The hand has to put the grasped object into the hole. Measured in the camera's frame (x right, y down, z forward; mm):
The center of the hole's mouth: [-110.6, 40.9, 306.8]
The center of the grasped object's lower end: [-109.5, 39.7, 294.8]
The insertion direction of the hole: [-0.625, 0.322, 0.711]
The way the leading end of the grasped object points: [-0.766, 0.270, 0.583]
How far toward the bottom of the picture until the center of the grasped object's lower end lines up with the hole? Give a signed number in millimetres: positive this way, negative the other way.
-3.9
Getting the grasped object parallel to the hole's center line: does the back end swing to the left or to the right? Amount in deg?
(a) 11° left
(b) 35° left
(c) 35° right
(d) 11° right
a
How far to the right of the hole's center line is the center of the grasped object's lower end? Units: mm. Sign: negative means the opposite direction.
-6.3
